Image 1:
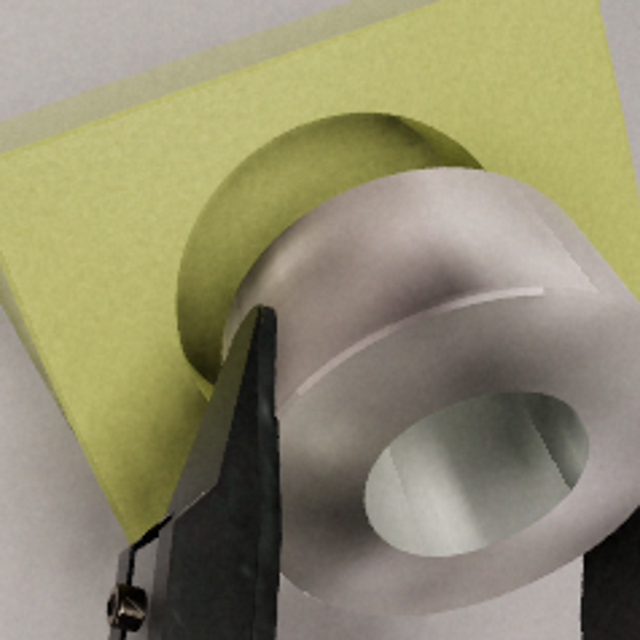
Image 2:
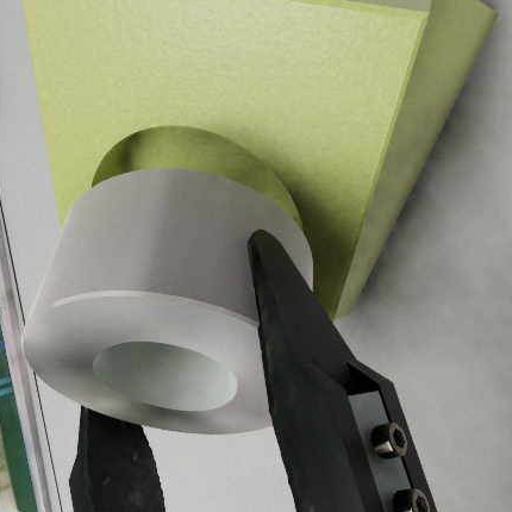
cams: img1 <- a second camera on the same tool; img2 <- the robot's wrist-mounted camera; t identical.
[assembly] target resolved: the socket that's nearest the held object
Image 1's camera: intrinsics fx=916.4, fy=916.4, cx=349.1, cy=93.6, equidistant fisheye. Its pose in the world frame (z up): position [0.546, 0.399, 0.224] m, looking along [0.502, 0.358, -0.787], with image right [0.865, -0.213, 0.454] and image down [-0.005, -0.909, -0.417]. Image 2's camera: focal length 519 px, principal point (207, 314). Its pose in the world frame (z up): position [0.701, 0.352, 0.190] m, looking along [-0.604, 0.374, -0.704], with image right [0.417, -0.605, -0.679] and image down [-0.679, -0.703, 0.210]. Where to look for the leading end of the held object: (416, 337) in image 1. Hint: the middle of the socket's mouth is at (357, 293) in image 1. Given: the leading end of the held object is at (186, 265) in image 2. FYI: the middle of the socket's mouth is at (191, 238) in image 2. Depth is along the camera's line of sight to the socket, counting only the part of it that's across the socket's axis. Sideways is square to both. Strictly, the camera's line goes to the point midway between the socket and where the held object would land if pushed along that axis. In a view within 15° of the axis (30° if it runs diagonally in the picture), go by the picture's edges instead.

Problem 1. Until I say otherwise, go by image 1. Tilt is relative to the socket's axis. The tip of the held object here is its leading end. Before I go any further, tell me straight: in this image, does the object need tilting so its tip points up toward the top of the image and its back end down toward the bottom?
No
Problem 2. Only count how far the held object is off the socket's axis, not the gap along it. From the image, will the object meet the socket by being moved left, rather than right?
Yes
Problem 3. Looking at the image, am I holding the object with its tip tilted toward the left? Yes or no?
No
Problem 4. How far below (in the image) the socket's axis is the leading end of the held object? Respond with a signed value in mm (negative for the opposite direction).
3.3
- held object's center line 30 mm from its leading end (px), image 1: (473, 466)
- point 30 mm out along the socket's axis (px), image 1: (432, 354)
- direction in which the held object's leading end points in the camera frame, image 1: [-0.21, -0.38, 0.90]
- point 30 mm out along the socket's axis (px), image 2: (146, 305)
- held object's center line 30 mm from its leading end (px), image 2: (166, 369)
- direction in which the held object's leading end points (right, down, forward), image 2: [0.12, -0.82, 0.55]
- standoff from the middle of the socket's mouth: 15.4 mm
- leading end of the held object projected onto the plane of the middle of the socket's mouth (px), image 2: (207, 233)
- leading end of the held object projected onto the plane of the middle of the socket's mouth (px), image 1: (379, 308)
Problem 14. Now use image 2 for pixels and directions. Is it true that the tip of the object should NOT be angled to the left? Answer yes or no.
yes
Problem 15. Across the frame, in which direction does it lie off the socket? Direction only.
right
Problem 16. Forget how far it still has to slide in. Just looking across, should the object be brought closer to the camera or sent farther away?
farther away
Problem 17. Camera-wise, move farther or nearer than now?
Farther
